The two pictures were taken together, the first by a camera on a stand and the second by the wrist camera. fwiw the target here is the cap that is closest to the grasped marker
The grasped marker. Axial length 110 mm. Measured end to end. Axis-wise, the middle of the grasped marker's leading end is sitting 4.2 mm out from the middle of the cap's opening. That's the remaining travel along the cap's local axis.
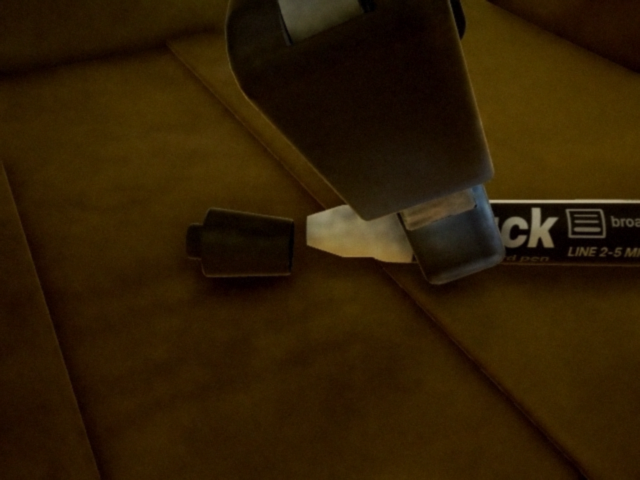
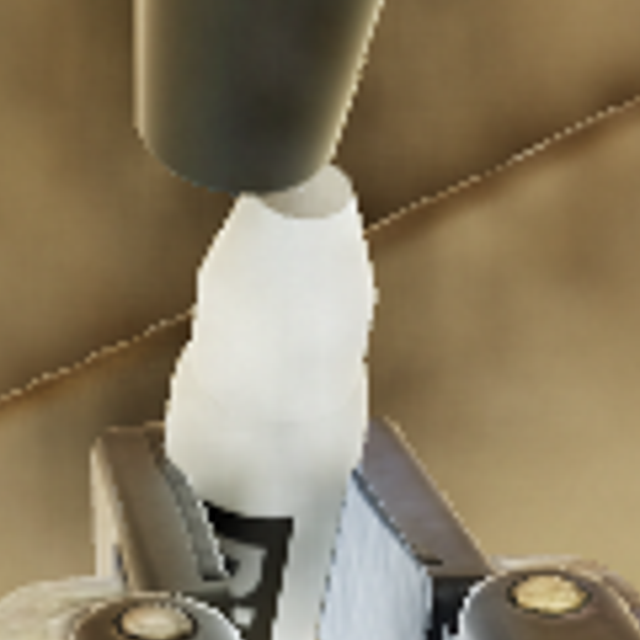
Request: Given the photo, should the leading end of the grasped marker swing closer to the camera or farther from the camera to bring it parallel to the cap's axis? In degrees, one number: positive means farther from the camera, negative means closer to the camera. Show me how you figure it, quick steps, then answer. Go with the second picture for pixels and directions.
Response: Leading end at x=301, y=187
50 mm back along its center line: x=237, y=598
If it were straight, that would be at x=215, y=584
The difference has a component of 10.3 px closer to the camera
At about 8.09 px/mm, that's 10.3 / 8.09 = 1.3 mm
Its rear end leans asin(1.3 / 50) = 1° that way, so its leading end points farther from the camera
=> -1
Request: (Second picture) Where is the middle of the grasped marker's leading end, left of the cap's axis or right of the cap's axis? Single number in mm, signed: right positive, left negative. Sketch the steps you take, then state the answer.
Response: Leading end at x=301, y=187, cap at x=236, y=130
Gap along the axis ≈ 4.2 mm
Pushed straight in, it lands at x=309, y=145
Its miss has a component of 75.0 px right
Scale that way ≈ 13.06 px/mm
Offset = 75.0 / 13.06 = 5.7 mm
=> 5.7
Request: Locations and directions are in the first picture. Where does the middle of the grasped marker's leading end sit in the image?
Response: x=307, y=230
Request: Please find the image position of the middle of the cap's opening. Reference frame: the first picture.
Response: x=290, y=247
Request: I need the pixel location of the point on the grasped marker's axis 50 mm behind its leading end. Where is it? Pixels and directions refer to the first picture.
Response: x=488, y=231
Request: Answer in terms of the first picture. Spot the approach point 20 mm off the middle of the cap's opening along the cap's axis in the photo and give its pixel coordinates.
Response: x=363, y=251
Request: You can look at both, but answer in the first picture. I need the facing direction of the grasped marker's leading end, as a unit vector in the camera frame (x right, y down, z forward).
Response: [-1.00, -0.01, 0.03]
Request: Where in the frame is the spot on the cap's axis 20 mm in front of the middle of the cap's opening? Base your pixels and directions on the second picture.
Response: x=204, y=319
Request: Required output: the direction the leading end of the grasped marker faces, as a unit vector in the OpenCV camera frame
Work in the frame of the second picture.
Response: [-0.02, -0.80, -0.60]
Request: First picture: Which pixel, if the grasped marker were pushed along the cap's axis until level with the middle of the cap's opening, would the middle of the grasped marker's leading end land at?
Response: x=292, y=229
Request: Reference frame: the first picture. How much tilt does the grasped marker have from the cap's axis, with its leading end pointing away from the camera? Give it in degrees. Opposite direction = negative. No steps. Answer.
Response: 0
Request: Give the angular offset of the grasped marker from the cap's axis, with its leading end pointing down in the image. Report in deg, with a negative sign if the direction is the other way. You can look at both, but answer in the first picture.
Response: 3
